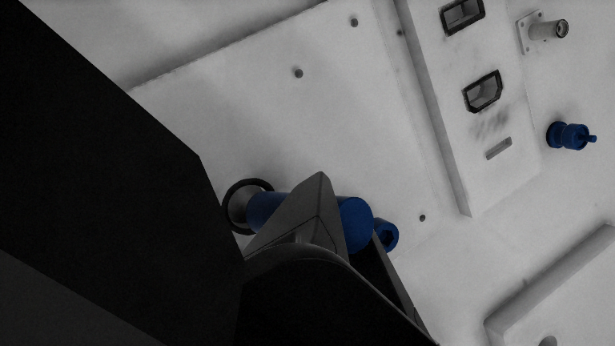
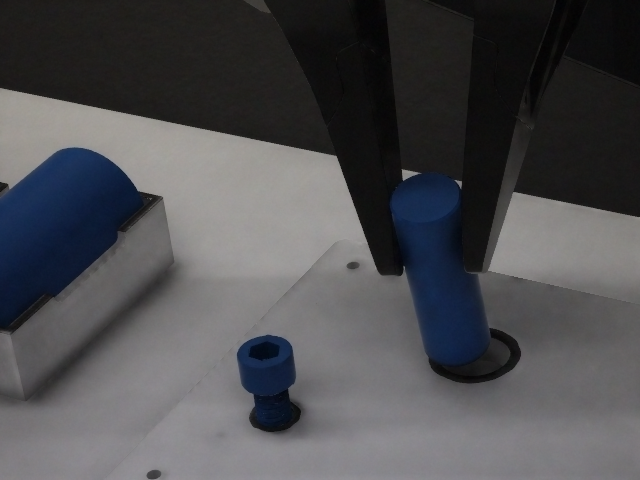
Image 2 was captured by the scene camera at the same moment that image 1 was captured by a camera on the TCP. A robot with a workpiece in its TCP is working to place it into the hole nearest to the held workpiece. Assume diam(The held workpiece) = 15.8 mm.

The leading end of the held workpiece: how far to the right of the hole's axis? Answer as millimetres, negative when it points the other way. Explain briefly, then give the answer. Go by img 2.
Leading end at (457, 341), hole at (474, 354)
Gap along the axis ≈ 4.9 mm
Pushed straight in, it lands at (458, 358)
Its miss has a component of 15.7 px to the left
Scale that way ≈ 4.27 px/mm
Offset = 15.7 / 4.27 = 3.7 mm
So: -3.7
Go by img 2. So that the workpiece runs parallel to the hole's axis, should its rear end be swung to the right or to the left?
right
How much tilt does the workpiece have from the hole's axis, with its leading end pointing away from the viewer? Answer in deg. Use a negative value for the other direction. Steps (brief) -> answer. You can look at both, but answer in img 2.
If it were straight, the workpiece would be seen about 55° from end-on
It's seen about 40° from end-on
Its rear end leans 55 - 40 = 15° toward the viewer, so its leading end points away from the viewer
So: 15
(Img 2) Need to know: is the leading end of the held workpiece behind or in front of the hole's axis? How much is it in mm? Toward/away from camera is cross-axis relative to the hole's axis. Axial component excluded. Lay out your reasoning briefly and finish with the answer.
Img 2: leading end at (457, 341), hole at (474, 354)
Img 1: leading end at (263, 212), hole at (250, 207)
Let g be the gap along the axis, d the offset away from img 2's camera, and s the offset to the right in img 2
s ≈ -3.7 mm
In img 2 it looks 3.3 mm out along the axis: 0.81 g + 0.58 d = 3.3
In img 1 it looks -1.7 mm across the axis (down is positive): 0.99 d + 0.14 s = -1.7
Solving: g = 4.9 mm, d = -1.2 mm
So: in front, 1.2 mm
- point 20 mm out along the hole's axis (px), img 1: (268, 222)
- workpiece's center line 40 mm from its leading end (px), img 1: (333, 222)
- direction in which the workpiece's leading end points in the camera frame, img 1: [-0.59, 0.00, 0.81]
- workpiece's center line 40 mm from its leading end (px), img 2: (431, 226)
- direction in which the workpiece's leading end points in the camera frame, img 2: [0.19, 0.67, 0.72]
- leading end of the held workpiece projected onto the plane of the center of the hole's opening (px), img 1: (259, 209)
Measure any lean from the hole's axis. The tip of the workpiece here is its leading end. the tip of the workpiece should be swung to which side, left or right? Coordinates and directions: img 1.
right
